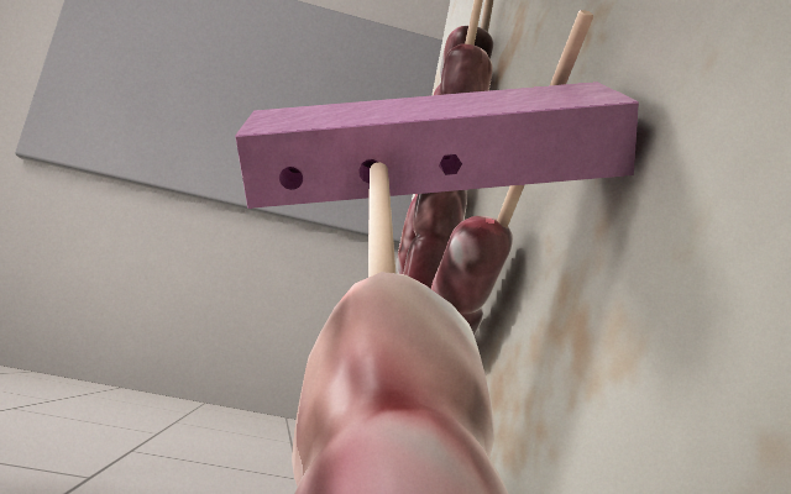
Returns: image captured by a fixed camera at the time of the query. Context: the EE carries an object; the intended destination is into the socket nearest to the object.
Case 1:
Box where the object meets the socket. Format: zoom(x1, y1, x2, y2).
zoom(320, 120, 450, 250)
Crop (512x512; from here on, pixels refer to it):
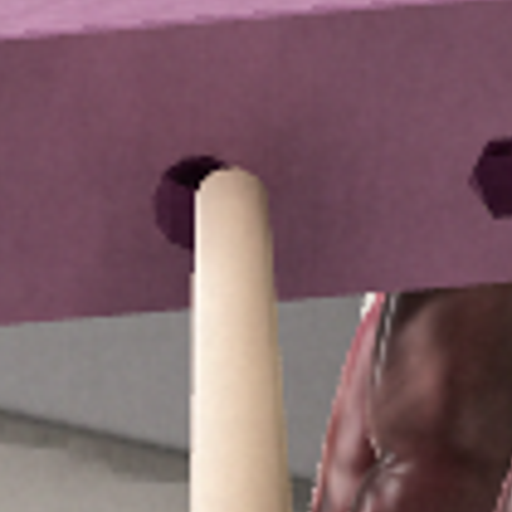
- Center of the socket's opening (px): [200, 204]
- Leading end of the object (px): [231, 201]
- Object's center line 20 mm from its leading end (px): [237, 312]
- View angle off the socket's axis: 16°
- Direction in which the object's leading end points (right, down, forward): [-0.04, -0.38, 0.92]
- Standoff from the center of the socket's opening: 1 mm
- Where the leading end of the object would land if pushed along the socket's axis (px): [231, 195]
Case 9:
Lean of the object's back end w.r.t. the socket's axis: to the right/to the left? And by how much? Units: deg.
1° left
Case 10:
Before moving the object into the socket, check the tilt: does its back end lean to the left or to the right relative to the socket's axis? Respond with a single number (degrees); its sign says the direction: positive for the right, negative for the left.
-1
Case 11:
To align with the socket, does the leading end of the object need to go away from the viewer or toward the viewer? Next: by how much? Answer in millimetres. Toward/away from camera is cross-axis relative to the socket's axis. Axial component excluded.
0 mm
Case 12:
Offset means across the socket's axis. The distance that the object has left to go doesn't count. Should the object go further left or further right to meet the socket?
left
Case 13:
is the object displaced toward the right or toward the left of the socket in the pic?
toward the right
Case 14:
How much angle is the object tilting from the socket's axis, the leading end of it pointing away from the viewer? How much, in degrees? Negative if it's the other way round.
1
